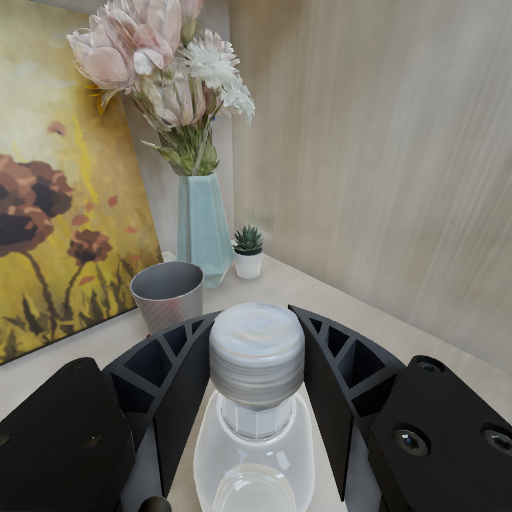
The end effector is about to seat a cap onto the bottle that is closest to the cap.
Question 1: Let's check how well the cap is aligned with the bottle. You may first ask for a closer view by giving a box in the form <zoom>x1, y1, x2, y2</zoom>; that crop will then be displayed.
<zoom>170, 300, 350, 480</zoom>
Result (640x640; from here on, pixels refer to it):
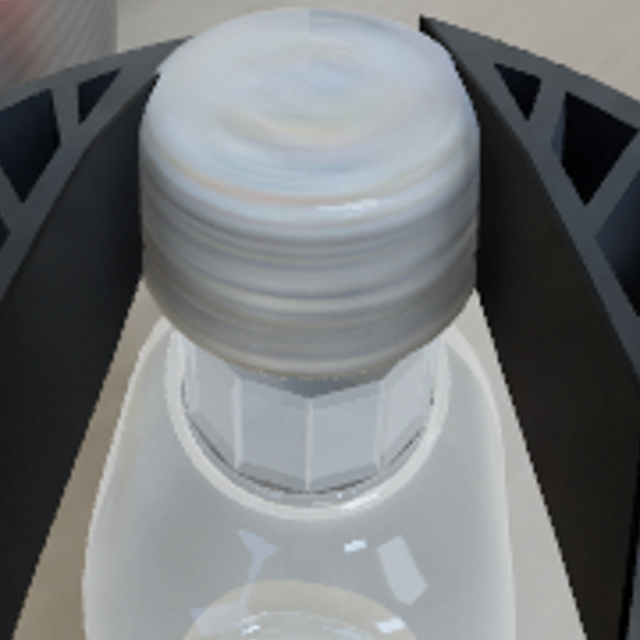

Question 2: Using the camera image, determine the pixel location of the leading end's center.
[310, 232]

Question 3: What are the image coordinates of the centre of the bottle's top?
[310, 269]

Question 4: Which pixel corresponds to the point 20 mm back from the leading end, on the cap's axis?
[310, 91]

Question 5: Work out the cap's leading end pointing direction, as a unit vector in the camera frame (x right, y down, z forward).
[0.01, 0.94, 0.33]

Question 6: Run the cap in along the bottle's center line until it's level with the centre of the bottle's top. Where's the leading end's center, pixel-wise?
[309, 282]

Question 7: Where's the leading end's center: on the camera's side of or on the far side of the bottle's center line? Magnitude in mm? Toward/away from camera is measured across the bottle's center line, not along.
Camera's side, 1.9 mm

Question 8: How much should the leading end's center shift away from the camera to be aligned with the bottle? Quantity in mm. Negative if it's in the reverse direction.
1.9

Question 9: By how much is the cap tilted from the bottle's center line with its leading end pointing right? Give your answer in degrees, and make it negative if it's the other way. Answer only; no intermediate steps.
1

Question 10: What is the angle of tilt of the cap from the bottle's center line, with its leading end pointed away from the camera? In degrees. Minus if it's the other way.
-9

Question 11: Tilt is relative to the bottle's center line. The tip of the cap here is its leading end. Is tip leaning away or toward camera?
toward

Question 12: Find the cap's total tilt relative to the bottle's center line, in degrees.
9°

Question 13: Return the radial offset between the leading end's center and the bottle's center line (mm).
1.9 mm
